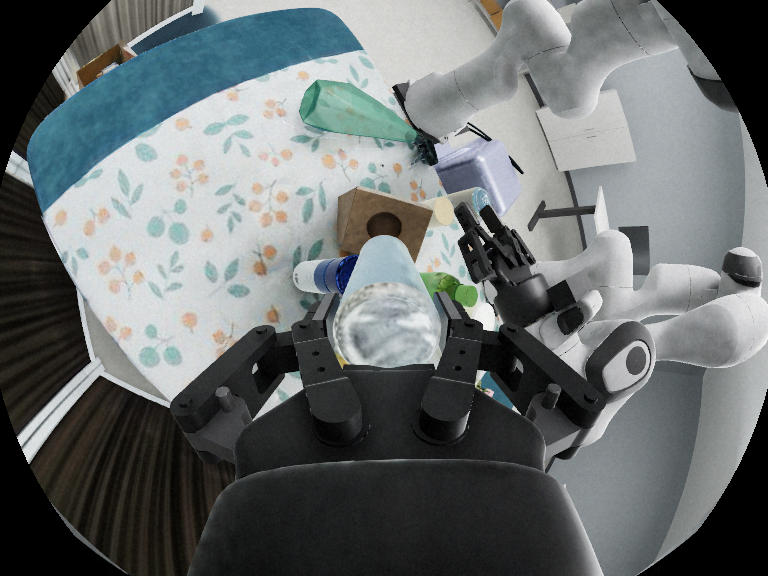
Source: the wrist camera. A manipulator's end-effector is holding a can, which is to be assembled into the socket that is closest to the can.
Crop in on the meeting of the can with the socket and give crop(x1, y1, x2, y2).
crop(280, 180, 520, 420)
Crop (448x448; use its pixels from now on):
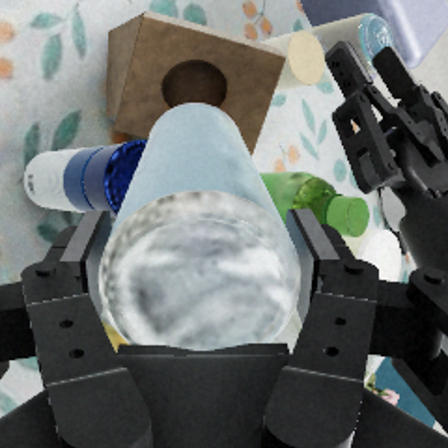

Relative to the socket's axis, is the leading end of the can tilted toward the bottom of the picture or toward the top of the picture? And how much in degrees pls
Down, 6 degrees

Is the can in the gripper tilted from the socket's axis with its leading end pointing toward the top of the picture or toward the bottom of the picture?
Down

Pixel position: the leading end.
(195,149)

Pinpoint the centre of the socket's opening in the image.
(194,93)

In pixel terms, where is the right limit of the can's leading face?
(242,149)

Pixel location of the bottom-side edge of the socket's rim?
(194,127)

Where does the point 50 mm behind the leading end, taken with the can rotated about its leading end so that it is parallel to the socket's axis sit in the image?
(195,188)

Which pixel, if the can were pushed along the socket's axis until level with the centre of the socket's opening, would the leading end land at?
(193,93)
